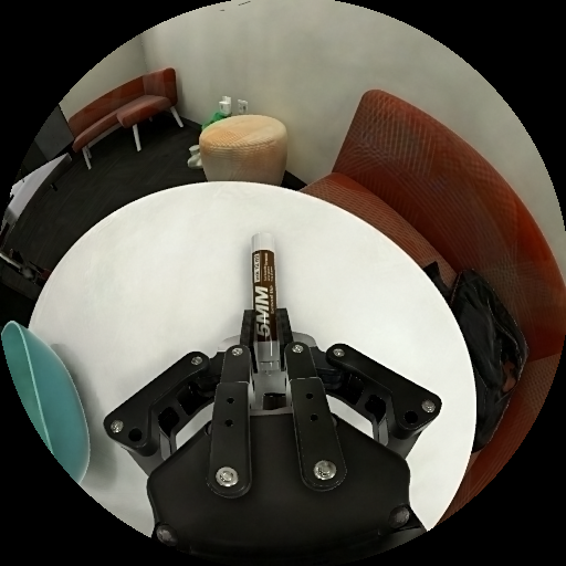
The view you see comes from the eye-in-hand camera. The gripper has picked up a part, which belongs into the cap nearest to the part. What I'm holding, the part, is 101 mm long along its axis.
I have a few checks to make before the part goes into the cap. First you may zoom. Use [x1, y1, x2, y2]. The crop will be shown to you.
[210, 310, 340, 440]
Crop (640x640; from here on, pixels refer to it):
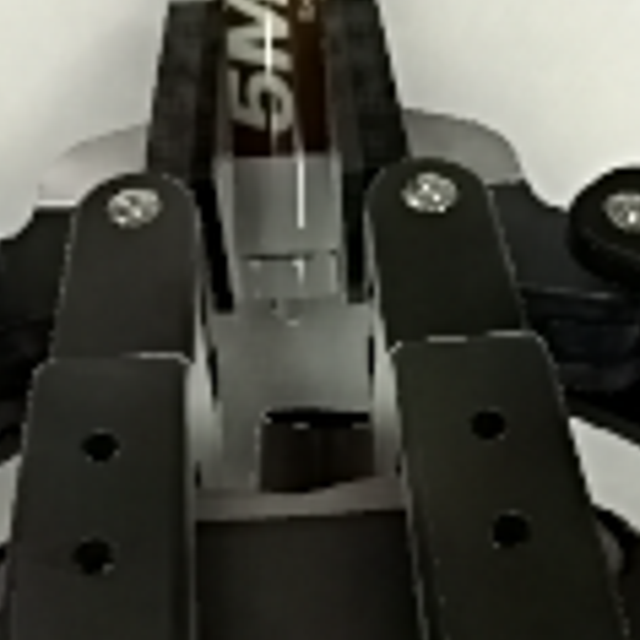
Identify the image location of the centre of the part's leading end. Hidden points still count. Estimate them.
(290, 322)
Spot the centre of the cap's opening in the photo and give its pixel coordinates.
(319, 417)
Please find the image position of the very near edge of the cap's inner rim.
(320, 427)
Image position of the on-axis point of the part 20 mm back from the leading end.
(280, 177)
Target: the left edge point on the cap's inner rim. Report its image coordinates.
(263, 415)
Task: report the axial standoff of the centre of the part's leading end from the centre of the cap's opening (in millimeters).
12.7
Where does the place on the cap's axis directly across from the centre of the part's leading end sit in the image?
(322, 325)
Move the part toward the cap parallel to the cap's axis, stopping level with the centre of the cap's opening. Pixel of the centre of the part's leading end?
(287, 413)
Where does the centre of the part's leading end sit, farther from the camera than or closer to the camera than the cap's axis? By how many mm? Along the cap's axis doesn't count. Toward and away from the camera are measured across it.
Unclear from this view: somewhere between 6.0 mm closer and 12.0 mm farther. I'd look again from closer, or from another side.
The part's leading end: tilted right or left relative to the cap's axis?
Right
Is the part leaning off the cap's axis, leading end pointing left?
No
